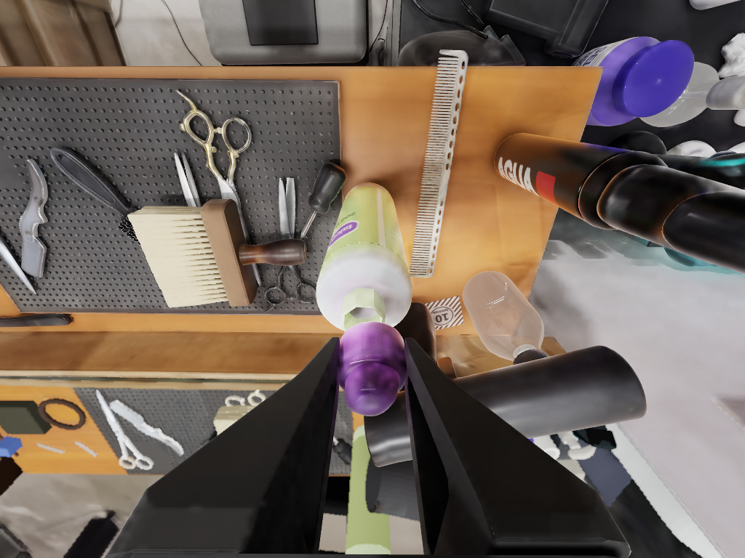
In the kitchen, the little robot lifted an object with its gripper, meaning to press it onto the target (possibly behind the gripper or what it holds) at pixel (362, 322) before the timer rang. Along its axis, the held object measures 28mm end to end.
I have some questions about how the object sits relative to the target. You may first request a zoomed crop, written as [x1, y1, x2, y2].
[270, 260, 440, 430]
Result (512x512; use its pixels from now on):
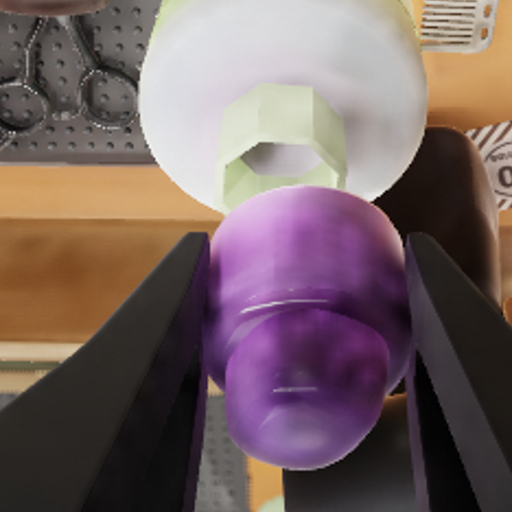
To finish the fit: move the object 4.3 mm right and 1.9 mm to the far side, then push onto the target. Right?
Not yet. That move goes the wrong way. Tilt the object's back end 3° to the near side, pivoting on its leading end. Shift the object 4.3 mm left and 1.9 mm to the far side. Then slide it straight on.
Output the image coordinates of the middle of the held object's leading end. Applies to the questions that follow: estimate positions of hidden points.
(306, 253)
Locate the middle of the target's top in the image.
(279, 189)
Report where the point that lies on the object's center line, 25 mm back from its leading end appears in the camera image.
(307, 410)
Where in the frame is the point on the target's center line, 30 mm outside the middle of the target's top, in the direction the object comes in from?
(271, 334)
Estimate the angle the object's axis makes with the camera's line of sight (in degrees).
46°
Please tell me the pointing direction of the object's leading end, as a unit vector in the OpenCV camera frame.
[-0.01, -0.55, 0.83]
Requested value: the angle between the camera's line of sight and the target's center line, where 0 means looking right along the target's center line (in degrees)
39°
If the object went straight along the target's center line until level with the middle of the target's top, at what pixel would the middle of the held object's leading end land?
(306, 180)
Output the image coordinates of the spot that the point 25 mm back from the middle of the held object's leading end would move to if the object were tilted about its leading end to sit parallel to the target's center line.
(304, 401)
